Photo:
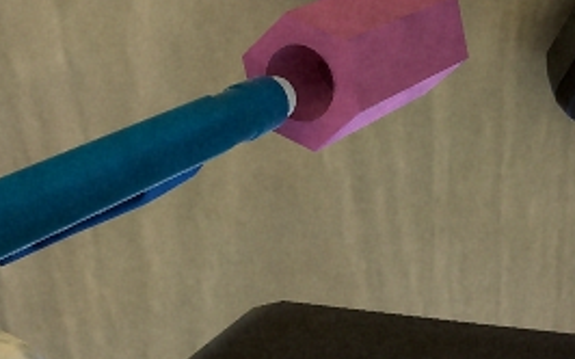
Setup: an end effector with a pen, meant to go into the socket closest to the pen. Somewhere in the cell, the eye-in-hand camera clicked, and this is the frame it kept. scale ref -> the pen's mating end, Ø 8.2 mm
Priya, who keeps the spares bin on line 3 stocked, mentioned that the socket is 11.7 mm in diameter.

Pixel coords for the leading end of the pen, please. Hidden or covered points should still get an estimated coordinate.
(279, 96)
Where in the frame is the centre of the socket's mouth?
(299, 83)
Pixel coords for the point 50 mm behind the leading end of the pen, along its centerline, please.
(46, 197)
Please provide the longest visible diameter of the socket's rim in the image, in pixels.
79 px
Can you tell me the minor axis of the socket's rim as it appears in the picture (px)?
66 px
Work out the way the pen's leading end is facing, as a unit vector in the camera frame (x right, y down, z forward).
[0.59, -0.27, 0.76]
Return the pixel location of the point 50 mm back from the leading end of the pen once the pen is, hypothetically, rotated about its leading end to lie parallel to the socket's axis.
(47, 198)
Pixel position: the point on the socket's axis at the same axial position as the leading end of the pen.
(291, 86)
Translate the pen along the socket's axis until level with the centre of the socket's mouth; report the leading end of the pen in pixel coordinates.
(287, 93)
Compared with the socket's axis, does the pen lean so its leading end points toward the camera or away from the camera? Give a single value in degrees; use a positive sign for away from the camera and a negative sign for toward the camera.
0
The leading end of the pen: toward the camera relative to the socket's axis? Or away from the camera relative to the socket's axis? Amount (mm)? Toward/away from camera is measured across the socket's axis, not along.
away, 2.6 mm
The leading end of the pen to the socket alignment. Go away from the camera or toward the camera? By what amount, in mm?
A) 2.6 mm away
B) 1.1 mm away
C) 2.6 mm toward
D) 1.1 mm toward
C
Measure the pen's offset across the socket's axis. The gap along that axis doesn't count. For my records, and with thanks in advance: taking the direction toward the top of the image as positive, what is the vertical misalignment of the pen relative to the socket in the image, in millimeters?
-0.6 mm
